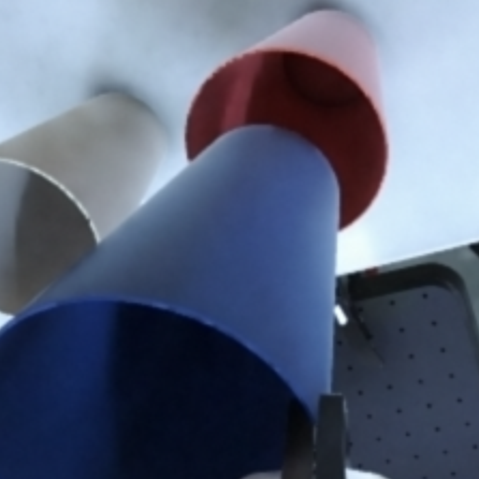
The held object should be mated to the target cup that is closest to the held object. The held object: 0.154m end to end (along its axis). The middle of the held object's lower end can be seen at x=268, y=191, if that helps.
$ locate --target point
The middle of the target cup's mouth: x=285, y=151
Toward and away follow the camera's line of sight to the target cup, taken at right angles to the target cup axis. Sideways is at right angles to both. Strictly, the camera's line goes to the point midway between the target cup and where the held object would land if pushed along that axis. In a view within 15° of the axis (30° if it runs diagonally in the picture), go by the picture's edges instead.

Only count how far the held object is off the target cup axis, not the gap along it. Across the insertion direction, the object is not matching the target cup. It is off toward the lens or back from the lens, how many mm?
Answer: Back from the lens, 8.2 mm.
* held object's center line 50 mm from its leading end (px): x=241, y=249
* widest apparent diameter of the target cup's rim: 202 px
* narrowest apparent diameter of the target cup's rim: 184 px
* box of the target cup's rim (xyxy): [187, 50, 386, 240]
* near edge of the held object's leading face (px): x=297, y=132
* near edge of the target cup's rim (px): x=329, y=62
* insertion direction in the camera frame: [0.11, -0.50, 0.86]
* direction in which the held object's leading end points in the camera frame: [0.12, -0.51, 0.85]
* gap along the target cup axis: 26.1 mm
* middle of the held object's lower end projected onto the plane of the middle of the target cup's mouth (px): x=280, y=167
